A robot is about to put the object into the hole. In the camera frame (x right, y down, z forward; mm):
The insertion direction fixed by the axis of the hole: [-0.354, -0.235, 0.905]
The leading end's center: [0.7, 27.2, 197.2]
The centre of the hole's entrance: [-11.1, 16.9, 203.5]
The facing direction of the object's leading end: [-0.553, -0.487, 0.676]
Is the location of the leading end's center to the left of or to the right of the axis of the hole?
Right
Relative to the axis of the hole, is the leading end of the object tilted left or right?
Left
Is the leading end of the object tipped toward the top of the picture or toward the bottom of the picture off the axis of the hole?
Up
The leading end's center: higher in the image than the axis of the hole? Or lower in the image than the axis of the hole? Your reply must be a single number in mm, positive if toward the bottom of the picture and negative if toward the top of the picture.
8.3
